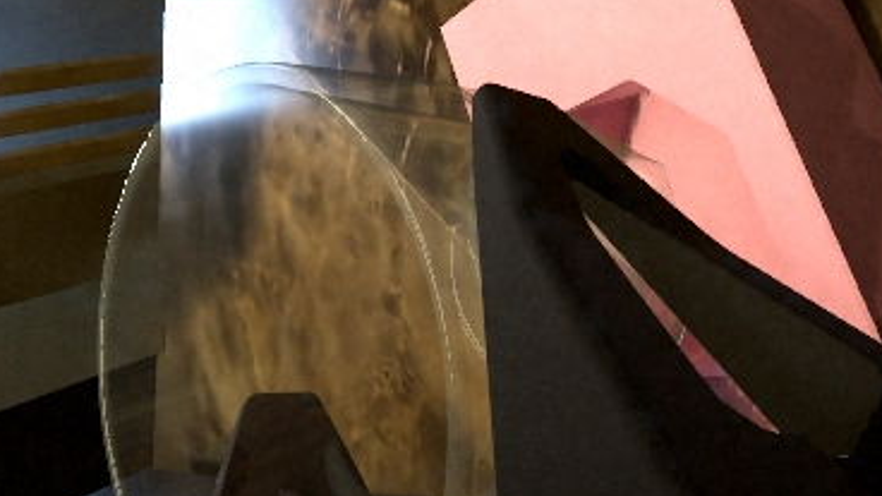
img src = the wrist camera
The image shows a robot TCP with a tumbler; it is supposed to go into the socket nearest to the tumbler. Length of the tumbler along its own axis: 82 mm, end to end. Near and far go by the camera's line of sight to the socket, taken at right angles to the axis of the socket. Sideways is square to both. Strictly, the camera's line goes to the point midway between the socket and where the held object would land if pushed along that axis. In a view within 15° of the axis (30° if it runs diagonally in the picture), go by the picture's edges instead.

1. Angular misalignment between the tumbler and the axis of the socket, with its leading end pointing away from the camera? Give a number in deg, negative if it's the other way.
16
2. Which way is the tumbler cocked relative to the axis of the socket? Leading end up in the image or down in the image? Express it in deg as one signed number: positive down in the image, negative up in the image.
4
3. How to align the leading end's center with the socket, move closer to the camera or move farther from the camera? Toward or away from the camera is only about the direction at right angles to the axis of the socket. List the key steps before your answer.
Leading end at [572, 258], socket at [642, 230]
Gap along the axis ≈ 27.3 mm
Pushed straight in, it lands at [652, 224]
Its miss has a component of 11.6 px closer to the camera
Scale that way ≈ 2.91 px/mm
Offset = 11.6 / 2.91 = 4.0 mm
Final answer: farther
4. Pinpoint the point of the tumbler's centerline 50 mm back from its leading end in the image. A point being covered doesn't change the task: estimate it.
[408, 308]
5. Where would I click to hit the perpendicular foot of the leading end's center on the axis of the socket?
[563, 265]
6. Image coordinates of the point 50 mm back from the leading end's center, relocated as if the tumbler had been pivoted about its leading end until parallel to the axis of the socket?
[369, 347]
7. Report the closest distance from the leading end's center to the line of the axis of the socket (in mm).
4.0 mm
